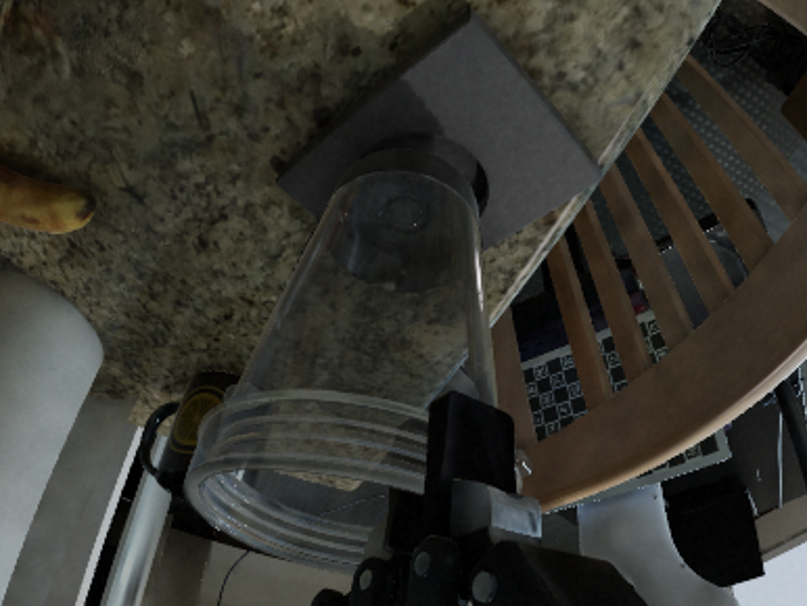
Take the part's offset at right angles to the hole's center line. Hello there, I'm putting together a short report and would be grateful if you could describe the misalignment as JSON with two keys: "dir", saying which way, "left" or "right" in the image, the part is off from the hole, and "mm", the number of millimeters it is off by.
{"dir": "left", "mm": 5.7}

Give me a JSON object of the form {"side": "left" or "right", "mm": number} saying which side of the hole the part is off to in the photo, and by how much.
{"side": "left", "mm": 5.7}

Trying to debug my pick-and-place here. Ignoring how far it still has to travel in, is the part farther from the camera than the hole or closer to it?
Closer

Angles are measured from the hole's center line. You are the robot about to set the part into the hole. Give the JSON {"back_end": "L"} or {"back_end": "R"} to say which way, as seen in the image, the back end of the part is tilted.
{"back_end": "L"}
